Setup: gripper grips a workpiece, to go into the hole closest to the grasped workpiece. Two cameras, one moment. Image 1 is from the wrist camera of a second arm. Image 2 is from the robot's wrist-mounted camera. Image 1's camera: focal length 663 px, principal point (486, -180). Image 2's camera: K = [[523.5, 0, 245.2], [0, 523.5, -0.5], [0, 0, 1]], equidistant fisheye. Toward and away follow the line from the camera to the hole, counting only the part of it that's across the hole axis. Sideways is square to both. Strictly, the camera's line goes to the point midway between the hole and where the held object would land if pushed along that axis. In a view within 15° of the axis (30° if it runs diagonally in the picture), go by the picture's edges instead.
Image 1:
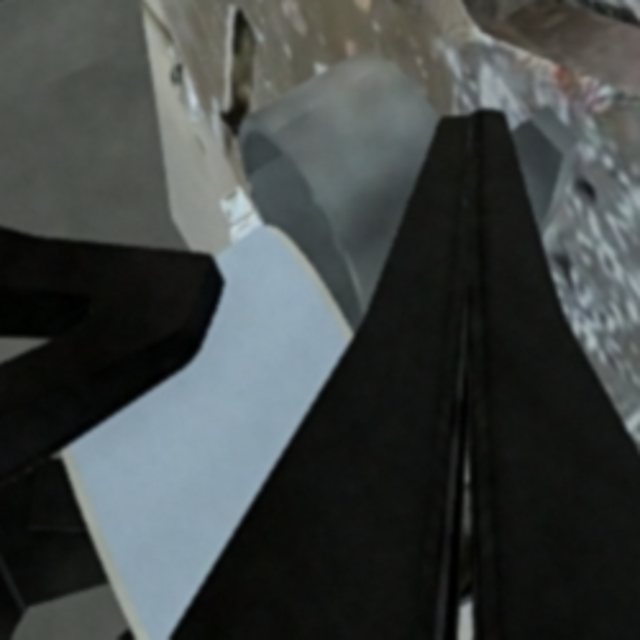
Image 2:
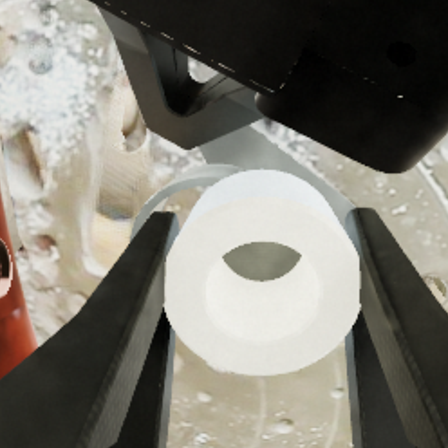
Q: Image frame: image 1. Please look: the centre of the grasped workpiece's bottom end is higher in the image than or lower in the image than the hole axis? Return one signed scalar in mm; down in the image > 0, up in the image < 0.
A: 12.7
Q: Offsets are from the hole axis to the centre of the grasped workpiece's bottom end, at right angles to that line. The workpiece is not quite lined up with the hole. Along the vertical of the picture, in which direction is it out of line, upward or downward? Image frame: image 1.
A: Downward
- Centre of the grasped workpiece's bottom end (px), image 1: (321, 320)
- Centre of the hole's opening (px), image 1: (295, 232)
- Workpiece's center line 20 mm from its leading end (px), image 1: (196, 436)
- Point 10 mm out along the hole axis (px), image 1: (235, 276)
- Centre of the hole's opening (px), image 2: (210, 257)
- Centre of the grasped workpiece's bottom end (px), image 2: (261, 241)
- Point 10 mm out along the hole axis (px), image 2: (203, 271)
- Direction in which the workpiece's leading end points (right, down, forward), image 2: [0.02, 0.17, 0.99]
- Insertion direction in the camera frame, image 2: [0.08, 0.17, 0.98]
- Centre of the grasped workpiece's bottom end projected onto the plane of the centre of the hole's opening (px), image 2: (262, 239)
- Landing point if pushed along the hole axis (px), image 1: (330, 312)
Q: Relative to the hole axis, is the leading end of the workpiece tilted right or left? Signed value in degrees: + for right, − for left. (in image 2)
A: -3
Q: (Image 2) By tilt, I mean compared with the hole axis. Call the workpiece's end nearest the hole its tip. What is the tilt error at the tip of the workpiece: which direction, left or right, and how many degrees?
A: Left, 3°
